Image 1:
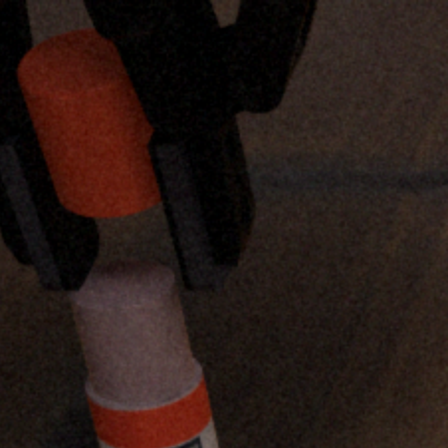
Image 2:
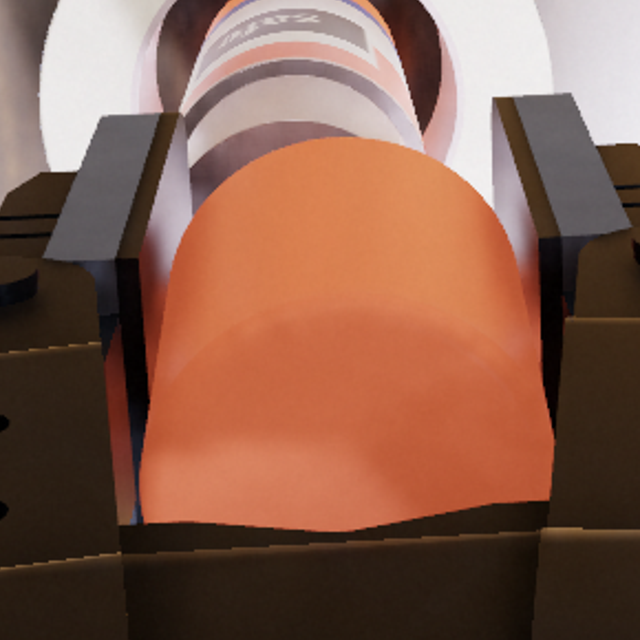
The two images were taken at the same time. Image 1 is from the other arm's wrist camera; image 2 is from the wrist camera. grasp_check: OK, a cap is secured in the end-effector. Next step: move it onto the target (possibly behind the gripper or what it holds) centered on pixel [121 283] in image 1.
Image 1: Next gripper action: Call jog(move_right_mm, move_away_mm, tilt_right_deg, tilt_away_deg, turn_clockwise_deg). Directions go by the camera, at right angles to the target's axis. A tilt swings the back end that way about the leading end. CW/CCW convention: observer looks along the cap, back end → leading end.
jog(-4.6, -0.2, 4, 8, 0)
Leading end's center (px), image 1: (119, 182)
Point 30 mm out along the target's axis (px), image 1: (90, 154)
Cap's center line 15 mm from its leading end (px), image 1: (99, 119)
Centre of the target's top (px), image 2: (294, 253)
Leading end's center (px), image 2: (345, 301)
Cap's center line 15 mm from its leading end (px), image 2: (347, 393)
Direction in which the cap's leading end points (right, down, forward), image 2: [-0.06, -0.29, 0.95]
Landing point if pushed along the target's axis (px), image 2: (340, 228)
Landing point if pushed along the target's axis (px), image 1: (141, 279)
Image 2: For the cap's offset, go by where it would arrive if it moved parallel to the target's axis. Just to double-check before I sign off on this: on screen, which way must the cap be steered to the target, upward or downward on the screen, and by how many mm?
Downward, 2.1 mm
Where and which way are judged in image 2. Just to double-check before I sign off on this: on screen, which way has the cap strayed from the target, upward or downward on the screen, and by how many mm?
Upward, 2.1 mm
